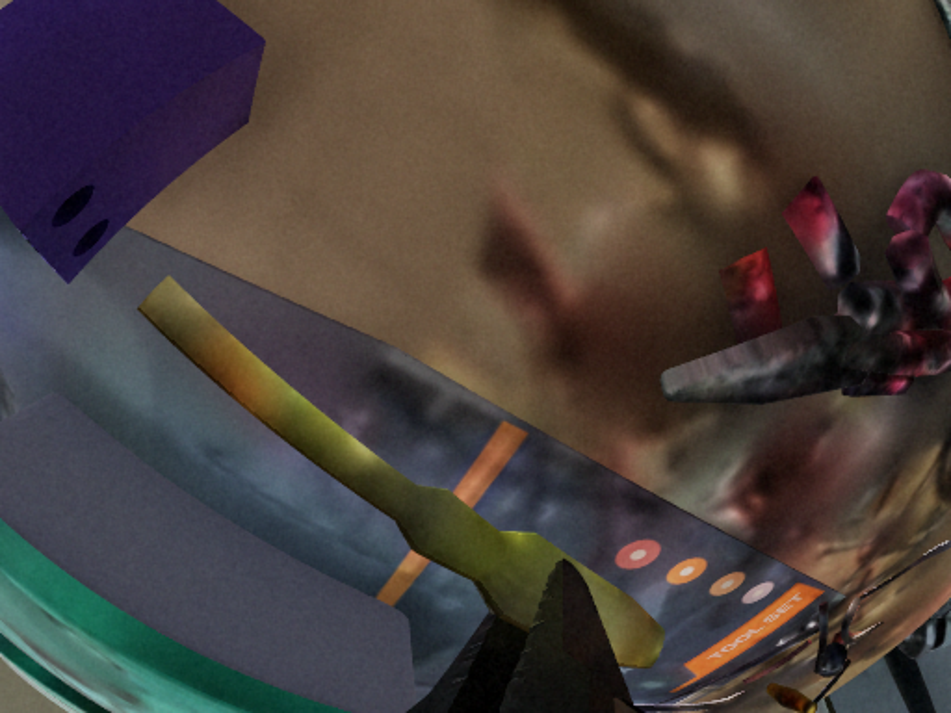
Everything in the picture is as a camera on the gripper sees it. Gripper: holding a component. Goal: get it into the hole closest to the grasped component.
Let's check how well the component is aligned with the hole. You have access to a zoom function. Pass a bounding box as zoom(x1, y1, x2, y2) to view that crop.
zoom(30, 130, 330, 430)
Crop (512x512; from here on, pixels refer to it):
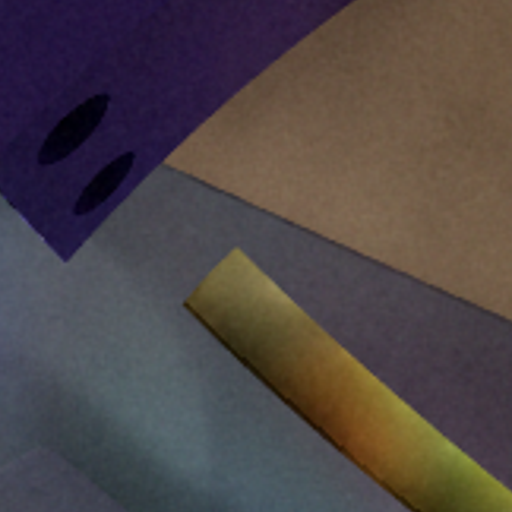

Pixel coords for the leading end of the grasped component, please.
(207, 274)

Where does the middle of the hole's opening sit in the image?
(74, 130)

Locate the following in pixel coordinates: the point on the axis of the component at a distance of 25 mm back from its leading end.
(434, 483)

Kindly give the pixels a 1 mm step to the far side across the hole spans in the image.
5.7

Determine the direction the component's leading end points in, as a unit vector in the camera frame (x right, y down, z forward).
[-0.69, -0.65, -0.31]

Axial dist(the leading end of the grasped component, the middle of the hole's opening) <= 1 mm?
no

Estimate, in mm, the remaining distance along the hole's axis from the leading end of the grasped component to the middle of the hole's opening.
20.4 mm

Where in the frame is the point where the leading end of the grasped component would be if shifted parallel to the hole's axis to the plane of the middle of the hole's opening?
(67, 120)

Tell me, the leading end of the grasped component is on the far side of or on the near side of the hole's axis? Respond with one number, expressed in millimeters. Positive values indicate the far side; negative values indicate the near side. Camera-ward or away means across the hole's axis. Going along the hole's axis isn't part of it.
-2.0

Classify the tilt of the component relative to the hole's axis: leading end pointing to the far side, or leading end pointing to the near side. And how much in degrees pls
near side, 1°

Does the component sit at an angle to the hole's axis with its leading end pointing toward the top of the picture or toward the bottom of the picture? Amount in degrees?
0°

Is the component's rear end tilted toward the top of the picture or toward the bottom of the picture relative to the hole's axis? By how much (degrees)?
0°
